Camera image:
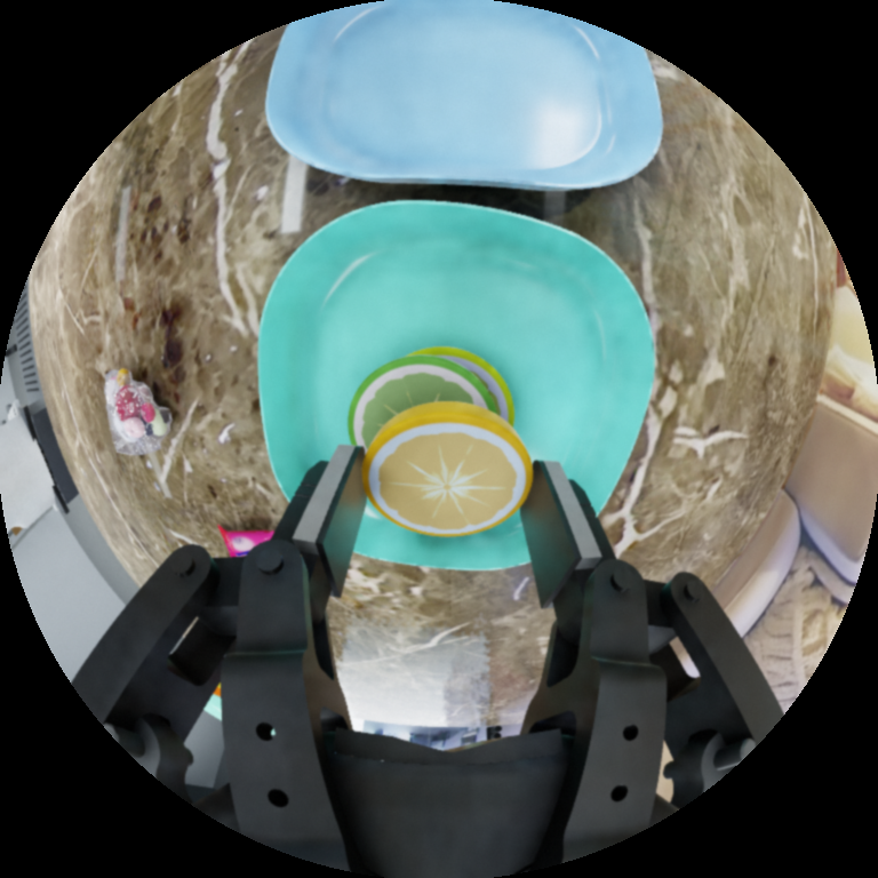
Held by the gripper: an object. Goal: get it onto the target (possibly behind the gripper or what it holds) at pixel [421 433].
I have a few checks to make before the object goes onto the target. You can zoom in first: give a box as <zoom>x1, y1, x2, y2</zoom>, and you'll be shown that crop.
<zoom>320, 310, 690, 680</zoom>
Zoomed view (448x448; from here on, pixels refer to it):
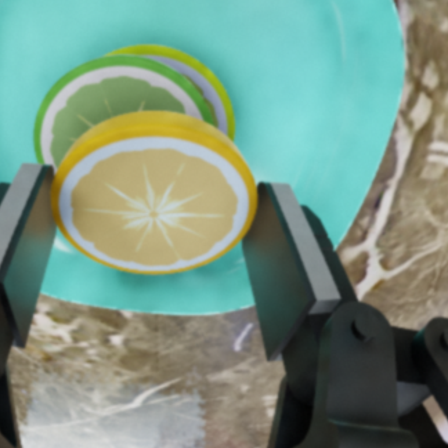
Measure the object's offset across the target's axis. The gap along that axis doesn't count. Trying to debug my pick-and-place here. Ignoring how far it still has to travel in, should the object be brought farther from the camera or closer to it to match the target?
Closer
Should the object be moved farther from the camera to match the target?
No
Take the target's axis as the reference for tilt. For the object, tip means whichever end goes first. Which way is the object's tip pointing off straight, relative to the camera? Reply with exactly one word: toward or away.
toward
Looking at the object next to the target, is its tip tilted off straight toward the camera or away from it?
Its tip is tilted off toward the camera.
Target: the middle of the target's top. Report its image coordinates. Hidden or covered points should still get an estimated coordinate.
(122, 149)
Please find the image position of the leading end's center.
(153, 192)
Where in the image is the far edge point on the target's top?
(119, 224)
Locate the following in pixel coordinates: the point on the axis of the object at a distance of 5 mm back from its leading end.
(153, 205)
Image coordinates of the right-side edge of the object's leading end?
(245, 197)
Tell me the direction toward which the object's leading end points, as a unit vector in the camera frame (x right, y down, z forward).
[0.02, -0.60, 0.80]
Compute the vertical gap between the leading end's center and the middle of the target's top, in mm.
9.2 mm
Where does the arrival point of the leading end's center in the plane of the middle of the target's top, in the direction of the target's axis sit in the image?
(153, 174)
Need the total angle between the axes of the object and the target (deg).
10.0 degrees
